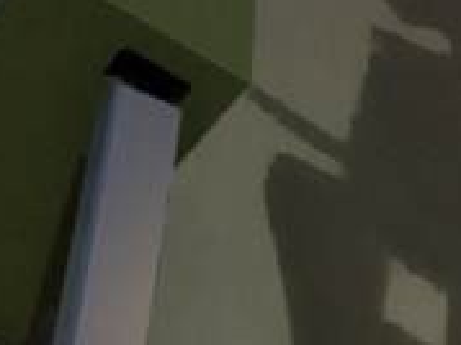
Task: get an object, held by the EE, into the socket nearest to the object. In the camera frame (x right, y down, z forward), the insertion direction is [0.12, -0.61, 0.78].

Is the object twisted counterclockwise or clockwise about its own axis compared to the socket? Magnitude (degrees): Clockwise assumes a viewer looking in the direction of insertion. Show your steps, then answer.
Across its leading end, its midline runs from [108, 90] to [174, 118]
Matched to the socket, that would run from [108, 90] to [174, 119]
So it's rolled about 1° counterclockwise
Answer: Counterclockwise, 1°
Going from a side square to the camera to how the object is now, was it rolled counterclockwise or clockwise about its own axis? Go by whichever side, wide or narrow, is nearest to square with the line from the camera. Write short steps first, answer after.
Across its leading end, its midline runs from [108, 90] to [174, 118]
Square to the camera, that would run from [103, 98] to [179, 111]
So it's rolled about 23° clockwise
Answer: Clockwise
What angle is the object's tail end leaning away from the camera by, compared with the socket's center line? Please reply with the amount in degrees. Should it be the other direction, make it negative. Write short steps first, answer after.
If it were straight, the object would be seen about 37° from end-on
It's seen about 57° from end-on
Its tail end leans 57 - 37 = 20° away from the camera, so its leading end points towards the camera
Answer: 20
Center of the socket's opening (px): [146, 81]
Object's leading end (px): [141, 104]
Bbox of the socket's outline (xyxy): [98, 45, 194, 117]
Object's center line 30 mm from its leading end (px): [111, 284]
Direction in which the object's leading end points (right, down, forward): [0.15, -0.84, 0.52]
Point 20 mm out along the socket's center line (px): [133, 162]
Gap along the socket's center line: 6.5 mm
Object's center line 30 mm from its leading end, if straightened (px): [119, 238]
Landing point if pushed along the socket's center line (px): [145, 80]
